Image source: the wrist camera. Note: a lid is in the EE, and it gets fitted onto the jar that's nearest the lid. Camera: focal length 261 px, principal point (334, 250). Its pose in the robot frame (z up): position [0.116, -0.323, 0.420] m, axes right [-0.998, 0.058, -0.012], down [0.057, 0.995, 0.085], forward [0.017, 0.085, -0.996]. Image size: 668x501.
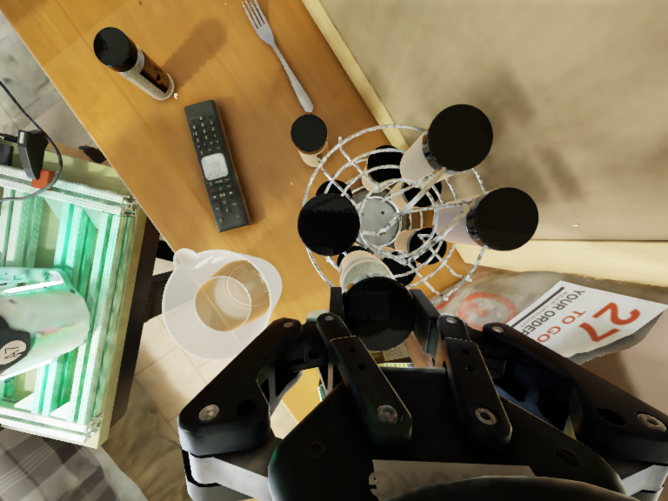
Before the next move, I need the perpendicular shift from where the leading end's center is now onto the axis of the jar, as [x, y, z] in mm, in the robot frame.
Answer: [0.1, -6.4, 0.0]

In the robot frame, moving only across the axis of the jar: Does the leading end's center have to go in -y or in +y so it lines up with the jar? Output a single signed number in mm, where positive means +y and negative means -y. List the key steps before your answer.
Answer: Move right ≈ -0.4 mm, along [-1.00, 0.06, 0.00]
Move down in the image ≈ -6.4 mm, along [0.06, 1.00, 0.00]
y: -0.4 × 0.06 + -6.4 × 1.0 = -6.4 mm
Final answer: -6.4

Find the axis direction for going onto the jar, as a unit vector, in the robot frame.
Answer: [0.00, 0.00, -1.00]

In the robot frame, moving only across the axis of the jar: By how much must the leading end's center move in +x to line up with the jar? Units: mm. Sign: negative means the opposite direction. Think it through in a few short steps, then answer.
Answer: Move right ≈ -0.4 mm, along [-1.00, 0.06, 0.00]
Move down in the image ≈ -6.4 mm, along [0.06, 1.00, 0.00]
x: -0.4 × -1.0 + -6.4 × 0.06 = 0.0 mm
Final answer: 0.0

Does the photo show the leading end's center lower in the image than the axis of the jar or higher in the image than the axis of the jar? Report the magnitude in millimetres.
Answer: Lower, 6.4 mm

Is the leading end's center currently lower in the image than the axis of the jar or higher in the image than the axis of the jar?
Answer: Lower

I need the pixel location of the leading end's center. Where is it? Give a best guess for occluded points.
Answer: (375, 308)

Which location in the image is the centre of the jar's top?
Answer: (367, 284)

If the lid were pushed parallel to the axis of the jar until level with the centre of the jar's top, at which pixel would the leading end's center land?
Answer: (367, 292)

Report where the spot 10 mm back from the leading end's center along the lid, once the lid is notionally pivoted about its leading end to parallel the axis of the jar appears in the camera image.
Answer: (377, 313)

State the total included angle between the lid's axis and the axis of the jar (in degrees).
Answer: 0°
